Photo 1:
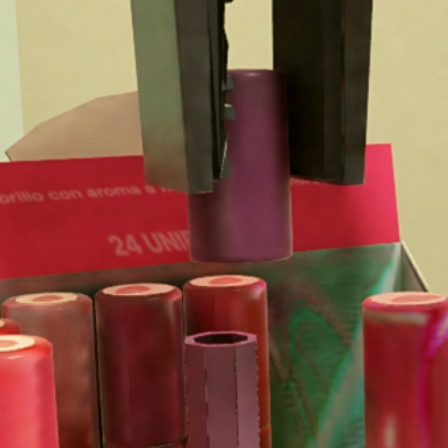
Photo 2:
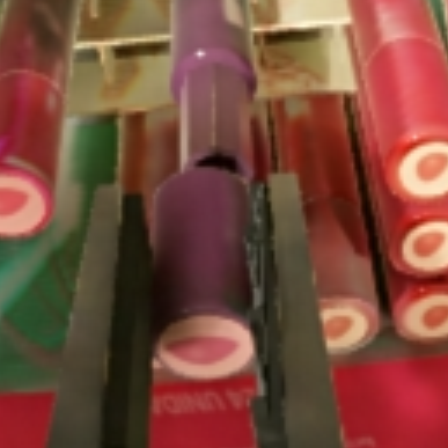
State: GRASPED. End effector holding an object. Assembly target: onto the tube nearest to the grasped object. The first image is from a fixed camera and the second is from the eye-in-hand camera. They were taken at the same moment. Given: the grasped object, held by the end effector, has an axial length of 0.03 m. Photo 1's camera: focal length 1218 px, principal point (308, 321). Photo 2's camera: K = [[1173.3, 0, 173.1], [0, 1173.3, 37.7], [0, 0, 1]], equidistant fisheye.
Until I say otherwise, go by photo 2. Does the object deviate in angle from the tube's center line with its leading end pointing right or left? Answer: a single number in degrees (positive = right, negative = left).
1
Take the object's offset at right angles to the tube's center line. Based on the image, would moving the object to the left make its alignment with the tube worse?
Yes
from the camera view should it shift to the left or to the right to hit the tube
to the right
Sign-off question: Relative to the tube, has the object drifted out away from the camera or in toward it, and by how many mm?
In toward the camera, 5.7 mm
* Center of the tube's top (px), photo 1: (220, 338)
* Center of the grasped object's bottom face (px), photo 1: (241, 258)
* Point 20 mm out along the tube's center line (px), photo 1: (216, 221)
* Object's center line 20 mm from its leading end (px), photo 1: (236, 135)
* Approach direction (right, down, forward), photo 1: [0.02, 0.98, 0.19]
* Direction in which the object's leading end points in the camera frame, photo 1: [0.03, 0.99, 0.14]
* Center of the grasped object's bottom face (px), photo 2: (204, 204)
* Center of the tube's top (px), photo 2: (217, 175)
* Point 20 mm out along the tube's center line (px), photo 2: (219, 253)
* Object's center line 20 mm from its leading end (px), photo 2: (205, 295)
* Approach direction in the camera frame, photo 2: [0.01, -0.54, 0.84]
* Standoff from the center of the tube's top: 14.2 mm
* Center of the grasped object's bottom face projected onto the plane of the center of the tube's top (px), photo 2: (203, 150)
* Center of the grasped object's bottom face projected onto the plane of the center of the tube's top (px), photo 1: (244, 343)
